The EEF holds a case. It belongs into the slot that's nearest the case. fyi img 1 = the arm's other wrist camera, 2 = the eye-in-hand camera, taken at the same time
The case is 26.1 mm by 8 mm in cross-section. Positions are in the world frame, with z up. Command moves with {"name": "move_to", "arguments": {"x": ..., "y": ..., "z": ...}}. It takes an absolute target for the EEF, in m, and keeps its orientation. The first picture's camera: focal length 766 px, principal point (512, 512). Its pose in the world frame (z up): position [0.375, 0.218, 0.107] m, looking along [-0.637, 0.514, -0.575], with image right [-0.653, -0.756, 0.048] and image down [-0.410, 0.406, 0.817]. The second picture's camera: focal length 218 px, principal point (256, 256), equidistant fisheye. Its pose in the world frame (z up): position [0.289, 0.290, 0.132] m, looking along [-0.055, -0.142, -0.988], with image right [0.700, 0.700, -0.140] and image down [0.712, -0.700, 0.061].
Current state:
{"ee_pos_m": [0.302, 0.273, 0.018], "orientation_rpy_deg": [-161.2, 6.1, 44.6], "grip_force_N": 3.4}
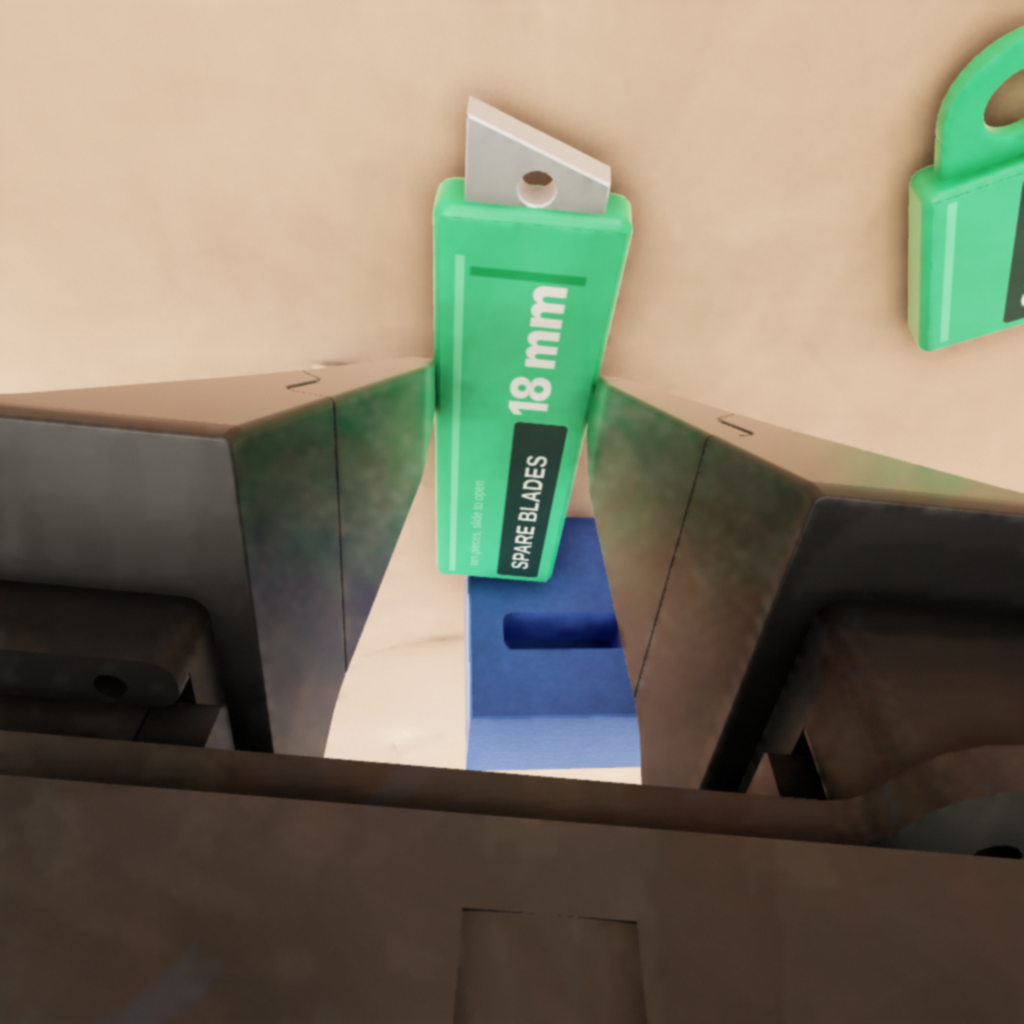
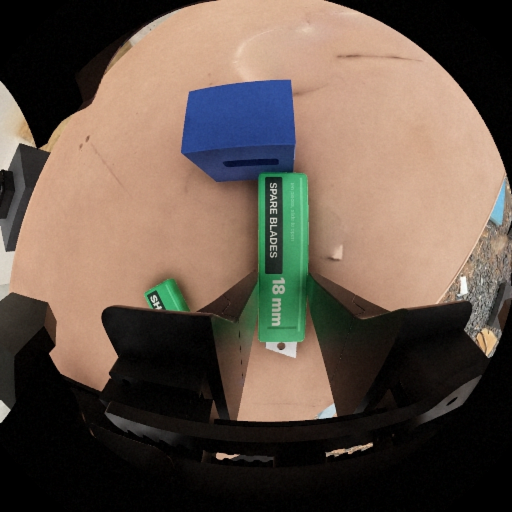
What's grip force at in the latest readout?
3.4 N
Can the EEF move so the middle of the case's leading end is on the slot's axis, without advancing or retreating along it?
{"name": "move_to", "arguments": {"x": 0.291, "y": 0.262, "z": 0.034}}
